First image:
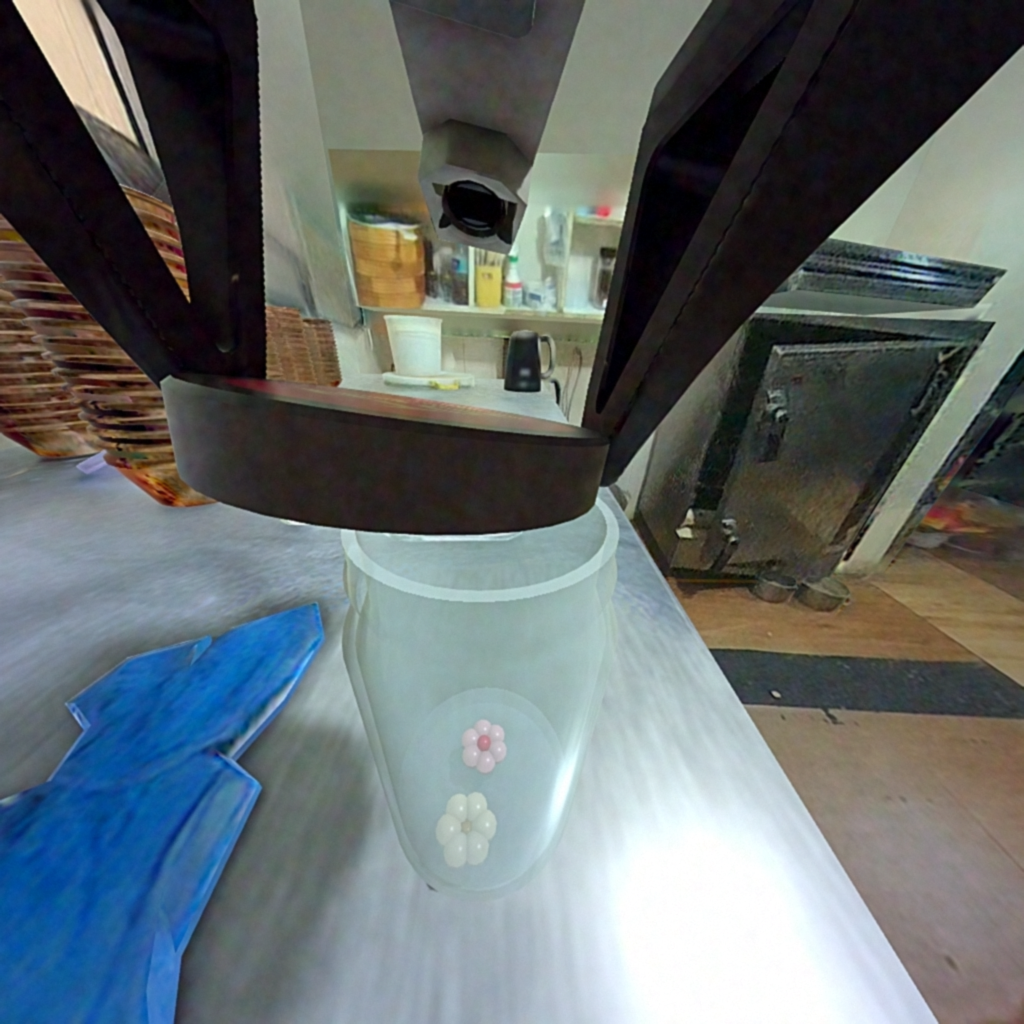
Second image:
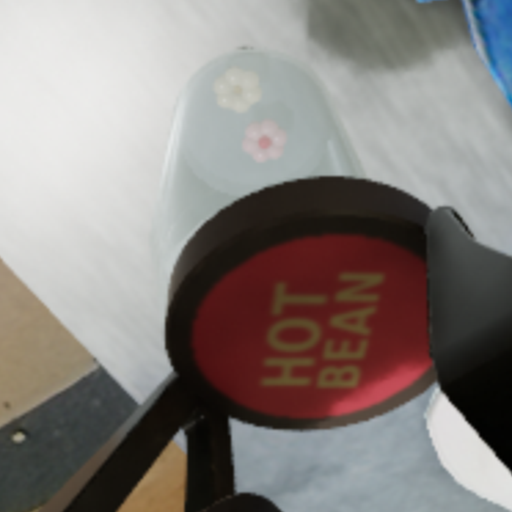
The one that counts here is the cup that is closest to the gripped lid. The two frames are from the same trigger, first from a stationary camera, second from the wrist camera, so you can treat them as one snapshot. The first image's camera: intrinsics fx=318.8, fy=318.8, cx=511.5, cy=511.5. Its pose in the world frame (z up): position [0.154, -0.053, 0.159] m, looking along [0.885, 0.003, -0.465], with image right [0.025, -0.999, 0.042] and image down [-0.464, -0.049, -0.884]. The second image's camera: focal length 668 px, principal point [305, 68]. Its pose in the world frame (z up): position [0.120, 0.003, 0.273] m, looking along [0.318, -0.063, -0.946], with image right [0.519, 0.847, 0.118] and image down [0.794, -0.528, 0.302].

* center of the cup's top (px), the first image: [485, 509]
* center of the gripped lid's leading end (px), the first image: [423, 463]
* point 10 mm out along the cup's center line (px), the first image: [485, 468]
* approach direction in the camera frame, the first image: [-0.04, 0.88, 0.46]
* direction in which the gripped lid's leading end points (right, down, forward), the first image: [-0.15, 0.93, 0.32]
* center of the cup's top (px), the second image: [275, 299]
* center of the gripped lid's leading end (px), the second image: [317, 295]
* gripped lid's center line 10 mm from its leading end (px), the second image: [323, 328]
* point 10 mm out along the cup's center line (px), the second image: [278, 324]
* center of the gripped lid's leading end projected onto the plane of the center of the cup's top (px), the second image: [311, 267]
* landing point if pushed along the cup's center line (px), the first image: [427, 511]
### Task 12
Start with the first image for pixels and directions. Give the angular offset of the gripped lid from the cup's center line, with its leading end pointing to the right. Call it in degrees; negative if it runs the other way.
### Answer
-8
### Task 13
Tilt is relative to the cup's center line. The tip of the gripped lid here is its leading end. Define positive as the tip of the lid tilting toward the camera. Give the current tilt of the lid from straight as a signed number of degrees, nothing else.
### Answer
7
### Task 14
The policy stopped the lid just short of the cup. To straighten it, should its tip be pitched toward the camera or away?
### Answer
Its tip should be pitched away from the camera.
